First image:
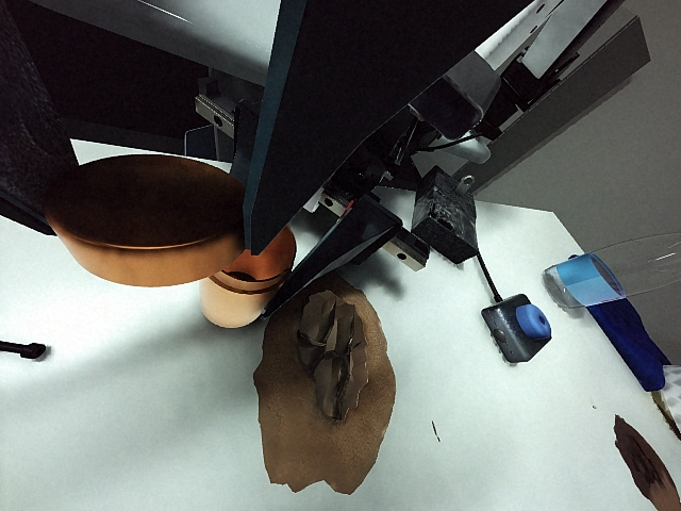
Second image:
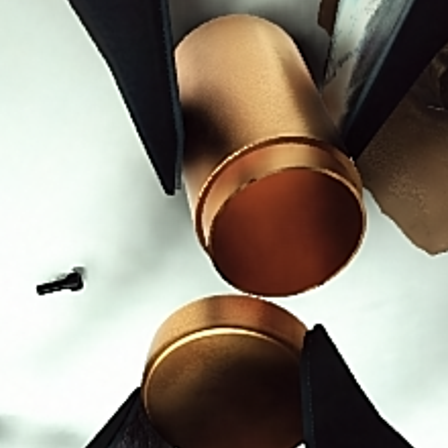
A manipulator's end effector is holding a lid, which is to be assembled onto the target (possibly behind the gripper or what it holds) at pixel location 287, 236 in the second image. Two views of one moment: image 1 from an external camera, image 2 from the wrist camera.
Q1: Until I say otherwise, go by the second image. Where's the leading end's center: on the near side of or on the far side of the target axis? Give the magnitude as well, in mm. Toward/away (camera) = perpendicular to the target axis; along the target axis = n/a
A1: Far side, 14.6 mm
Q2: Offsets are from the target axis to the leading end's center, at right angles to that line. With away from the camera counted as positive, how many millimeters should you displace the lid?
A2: -14.6 mm
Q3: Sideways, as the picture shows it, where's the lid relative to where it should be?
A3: Too far left
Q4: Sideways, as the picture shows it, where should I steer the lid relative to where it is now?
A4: Further right
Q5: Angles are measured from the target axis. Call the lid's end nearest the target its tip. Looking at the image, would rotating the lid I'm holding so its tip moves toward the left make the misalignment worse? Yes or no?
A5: No
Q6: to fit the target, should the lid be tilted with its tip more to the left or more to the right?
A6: left
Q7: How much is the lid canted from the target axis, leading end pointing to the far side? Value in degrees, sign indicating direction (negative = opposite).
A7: 11.7
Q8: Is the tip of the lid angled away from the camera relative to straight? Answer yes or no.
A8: yes
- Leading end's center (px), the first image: (174, 229)
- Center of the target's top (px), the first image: (254, 241)
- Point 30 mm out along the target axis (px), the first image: (275, 179)
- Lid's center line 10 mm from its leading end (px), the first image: (164, 193)
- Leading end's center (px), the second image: (234, 368)
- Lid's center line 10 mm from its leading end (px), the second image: (231, 401)
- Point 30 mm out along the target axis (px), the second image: (326, 345)
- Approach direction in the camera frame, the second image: [-0.15, -0.70, 0.70]
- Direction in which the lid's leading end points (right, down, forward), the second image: [0.08, -0.60, 0.80]
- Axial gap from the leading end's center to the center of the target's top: 15.1 mm
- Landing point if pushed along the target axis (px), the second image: (221, 315)
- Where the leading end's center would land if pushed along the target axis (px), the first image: (179, 258)
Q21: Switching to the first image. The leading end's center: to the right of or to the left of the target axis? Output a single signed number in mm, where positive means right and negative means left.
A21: -20.2
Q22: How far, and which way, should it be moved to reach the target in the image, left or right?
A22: 20.2 mm right
